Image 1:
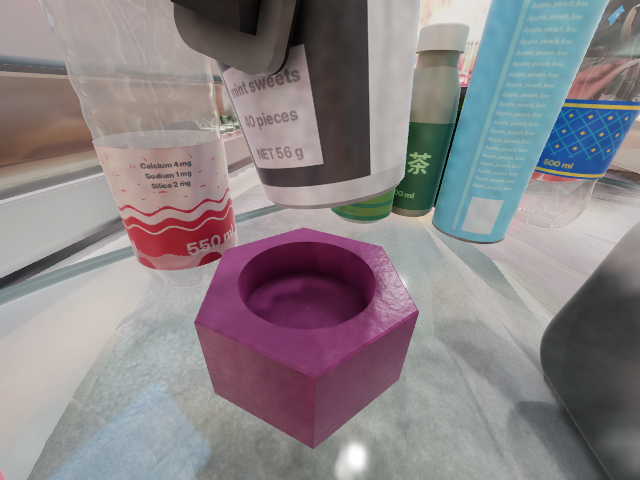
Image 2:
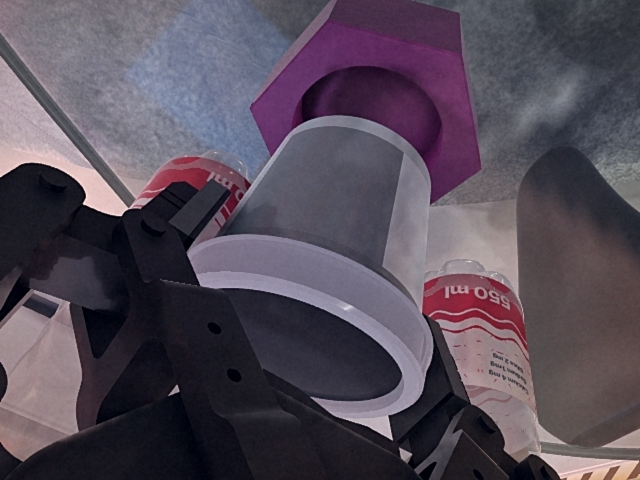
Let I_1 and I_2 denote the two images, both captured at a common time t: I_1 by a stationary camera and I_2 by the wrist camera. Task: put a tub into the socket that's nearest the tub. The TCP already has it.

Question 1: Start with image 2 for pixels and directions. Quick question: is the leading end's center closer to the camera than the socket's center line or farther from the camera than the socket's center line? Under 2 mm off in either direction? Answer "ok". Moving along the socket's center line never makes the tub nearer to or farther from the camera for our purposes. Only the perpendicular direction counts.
closer
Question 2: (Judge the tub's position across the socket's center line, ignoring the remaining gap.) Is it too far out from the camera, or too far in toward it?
Too far in toward the camera, 9.8 mm.
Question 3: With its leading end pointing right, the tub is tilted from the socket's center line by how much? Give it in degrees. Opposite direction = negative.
+5
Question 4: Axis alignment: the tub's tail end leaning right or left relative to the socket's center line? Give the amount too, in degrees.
left, 5°
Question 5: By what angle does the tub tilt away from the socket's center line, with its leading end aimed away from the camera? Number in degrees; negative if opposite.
-11
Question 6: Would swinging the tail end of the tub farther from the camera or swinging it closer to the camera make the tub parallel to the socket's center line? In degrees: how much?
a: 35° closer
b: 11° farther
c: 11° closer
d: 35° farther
c
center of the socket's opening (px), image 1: (307, 275)
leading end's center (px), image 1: (333, 185)
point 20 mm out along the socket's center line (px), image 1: (308, 237)
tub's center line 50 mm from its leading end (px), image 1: (310, 23)
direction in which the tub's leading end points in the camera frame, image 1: [0.16, 0.88, 0.44]
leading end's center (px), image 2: (353, 176)
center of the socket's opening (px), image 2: (365, 139)
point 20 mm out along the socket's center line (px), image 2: (359, 166)
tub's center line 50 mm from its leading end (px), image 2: (309, 298)
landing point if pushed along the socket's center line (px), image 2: (367, 117)
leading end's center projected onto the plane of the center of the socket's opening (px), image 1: (328, 272)
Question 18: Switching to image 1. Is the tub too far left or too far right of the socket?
right
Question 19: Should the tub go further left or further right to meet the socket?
left
